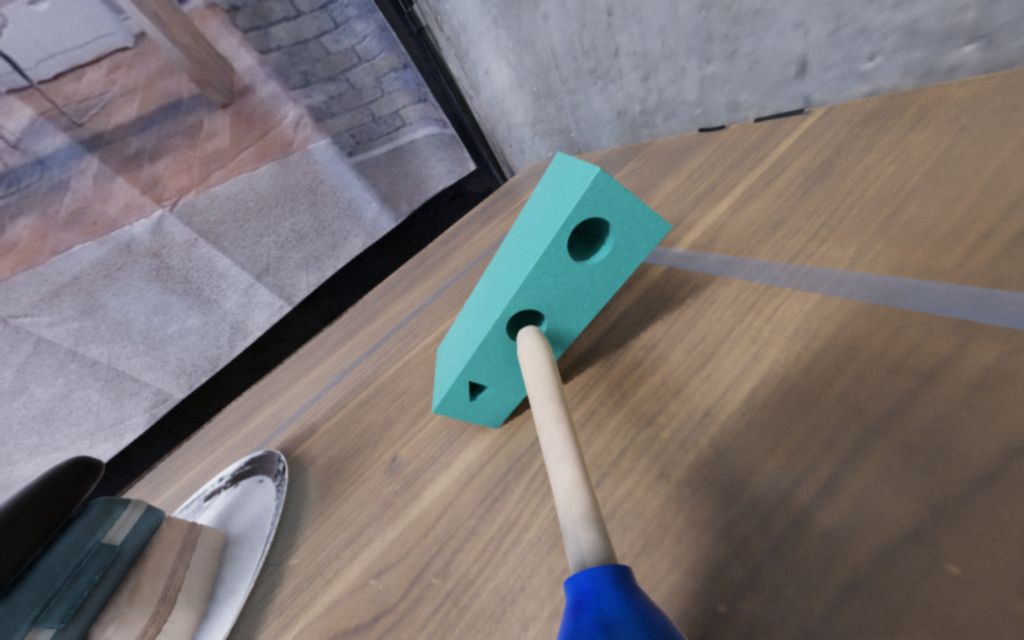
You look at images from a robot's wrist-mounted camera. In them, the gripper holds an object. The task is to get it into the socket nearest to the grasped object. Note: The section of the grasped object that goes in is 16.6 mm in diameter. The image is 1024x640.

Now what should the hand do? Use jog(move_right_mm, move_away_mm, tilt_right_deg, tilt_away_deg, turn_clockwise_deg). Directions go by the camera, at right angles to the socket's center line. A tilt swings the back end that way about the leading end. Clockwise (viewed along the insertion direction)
jog(-0.2, -0.1, 1, 2, 0)
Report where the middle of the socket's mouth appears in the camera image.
(526, 327)
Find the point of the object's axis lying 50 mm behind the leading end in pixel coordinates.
(551, 411)
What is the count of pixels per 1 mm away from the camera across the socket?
1.5
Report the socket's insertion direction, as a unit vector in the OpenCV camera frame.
[-0.15, -0.57, 0.81]
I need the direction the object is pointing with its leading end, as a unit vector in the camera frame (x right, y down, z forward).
[-0.12, -0.55, 0.83]
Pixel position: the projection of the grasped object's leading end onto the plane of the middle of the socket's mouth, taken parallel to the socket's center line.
(527, 327)
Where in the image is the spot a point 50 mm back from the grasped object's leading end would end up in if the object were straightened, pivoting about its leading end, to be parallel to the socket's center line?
(555, 412)
